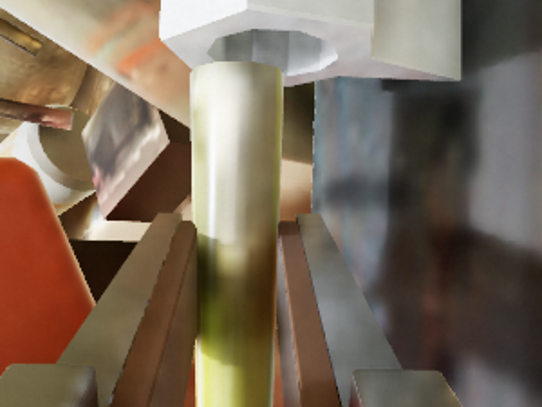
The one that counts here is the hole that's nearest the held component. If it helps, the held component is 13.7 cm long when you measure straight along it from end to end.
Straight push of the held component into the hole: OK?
Not yet. Tilt the held component's rear end 4° closer to the camera, pivoting on its leading end. Move the held component 5.2 mm right and 2.6 mm closer to the camera. Then guide it straight in.
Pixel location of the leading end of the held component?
x=237, y=74
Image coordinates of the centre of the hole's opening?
x=272, y=55
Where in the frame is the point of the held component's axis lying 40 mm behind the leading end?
x=235, y=337
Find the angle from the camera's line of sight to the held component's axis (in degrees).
77°
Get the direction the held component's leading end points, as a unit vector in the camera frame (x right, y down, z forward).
[0.01, -1.00, 0.03]
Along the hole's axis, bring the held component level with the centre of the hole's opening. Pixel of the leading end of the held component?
x=237, y=60
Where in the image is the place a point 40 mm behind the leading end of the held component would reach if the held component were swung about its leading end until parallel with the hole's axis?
x=226, y=341
